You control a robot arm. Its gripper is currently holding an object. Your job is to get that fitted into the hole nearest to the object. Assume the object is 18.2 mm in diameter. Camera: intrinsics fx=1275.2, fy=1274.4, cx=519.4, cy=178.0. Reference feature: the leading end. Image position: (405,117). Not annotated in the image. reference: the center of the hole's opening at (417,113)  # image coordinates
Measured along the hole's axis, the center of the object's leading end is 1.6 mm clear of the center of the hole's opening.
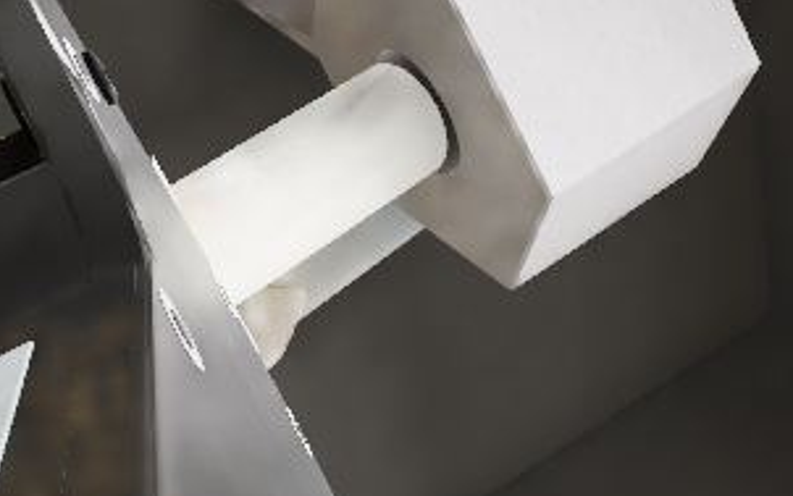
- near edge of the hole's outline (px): (442,99)
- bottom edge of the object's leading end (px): (437,168)
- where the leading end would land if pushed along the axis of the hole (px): (414,112)
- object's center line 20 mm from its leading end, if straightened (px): (294,181)
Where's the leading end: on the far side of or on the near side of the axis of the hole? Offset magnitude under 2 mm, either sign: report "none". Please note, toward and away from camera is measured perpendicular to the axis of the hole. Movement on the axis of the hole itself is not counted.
none
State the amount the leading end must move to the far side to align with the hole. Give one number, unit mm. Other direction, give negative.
-0.8
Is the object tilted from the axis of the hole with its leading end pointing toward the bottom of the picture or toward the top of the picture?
up
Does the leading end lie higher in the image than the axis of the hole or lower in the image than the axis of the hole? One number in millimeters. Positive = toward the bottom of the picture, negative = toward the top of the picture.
-0.3
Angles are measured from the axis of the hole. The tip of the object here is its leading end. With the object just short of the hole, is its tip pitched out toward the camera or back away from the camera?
Back away from the camera
